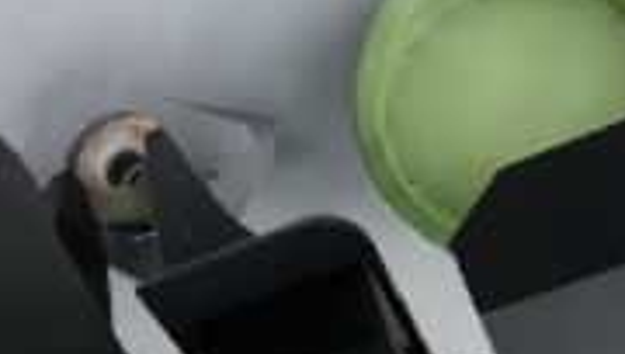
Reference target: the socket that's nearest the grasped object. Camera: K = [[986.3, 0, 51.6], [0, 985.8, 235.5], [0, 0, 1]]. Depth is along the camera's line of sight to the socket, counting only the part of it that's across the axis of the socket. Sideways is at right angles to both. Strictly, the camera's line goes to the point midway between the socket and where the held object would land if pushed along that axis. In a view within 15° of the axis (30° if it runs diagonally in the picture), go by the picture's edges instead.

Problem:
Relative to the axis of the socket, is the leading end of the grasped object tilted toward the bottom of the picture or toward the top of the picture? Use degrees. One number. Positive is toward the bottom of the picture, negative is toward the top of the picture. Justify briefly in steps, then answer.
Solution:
Leading end at (144, 187)
10 mm back along its center line: (122, 173)
If it were straight, that would be at (121, 168)
The difference has a component of 3.2 px toward the bottom of the picture
At about 4.88 px/mm, that's 3.2 / 4.88 = 0.7 mm
Its tail end leans asin(0.7 / 10) = 4° that way, so its leading end points toward the top of the picture
=> -4
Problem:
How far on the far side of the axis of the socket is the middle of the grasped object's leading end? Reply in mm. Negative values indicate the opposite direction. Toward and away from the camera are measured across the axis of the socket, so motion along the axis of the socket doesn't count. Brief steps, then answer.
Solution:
Leading end at (144, 187), socket at (109, 159)
Gap along the axis ≈ 3.3 mm
Pushed straight in, it lands at (151, 193)
Its miss has a component of 53.3 px nearer to the camera
Scale that way ≈ 3.55 px/mm
Offset = 53.3 / 3.55 = 15.0 mm
=> -15.0
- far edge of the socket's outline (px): (78, 133)
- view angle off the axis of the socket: 40°
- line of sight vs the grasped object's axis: 32°
